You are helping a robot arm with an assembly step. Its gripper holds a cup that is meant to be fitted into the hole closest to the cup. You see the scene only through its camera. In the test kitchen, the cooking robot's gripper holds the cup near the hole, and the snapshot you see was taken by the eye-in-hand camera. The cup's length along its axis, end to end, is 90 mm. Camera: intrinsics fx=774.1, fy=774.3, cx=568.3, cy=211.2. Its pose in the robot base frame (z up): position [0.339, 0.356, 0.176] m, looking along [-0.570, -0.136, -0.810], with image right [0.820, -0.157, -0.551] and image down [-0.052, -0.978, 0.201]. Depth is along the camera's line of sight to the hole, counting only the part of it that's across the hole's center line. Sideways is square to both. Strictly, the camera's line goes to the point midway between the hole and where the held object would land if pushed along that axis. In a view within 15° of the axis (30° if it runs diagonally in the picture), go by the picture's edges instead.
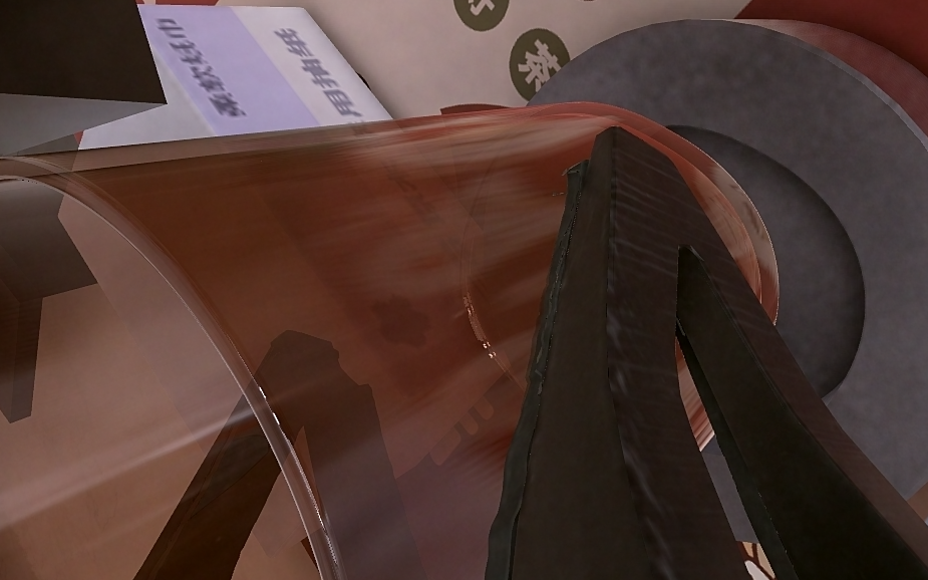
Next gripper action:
Shift the cup 1.03 cm toward the bottom of the picture and 0.16 cm toward the viewer. Then slide it straight in.
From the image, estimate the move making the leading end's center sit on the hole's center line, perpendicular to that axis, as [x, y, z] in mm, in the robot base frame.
[6.1, -8.4, 0.0]
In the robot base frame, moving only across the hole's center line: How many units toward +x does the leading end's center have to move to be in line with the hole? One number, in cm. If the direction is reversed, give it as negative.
0.61
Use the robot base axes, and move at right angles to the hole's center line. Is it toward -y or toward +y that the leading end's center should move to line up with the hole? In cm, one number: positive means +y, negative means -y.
-0.84
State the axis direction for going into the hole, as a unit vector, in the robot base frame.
[0.00, 0.00, -1.00]
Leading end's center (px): (605, 280)
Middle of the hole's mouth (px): (688, 294)
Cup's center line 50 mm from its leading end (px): (411, 382)
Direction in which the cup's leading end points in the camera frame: [0.54, -0.19, 0.82]
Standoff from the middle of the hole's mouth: 1.98 cm
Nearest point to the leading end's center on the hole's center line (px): (641, 326)
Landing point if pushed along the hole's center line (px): (655, 254)
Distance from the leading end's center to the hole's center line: 1.04 cm
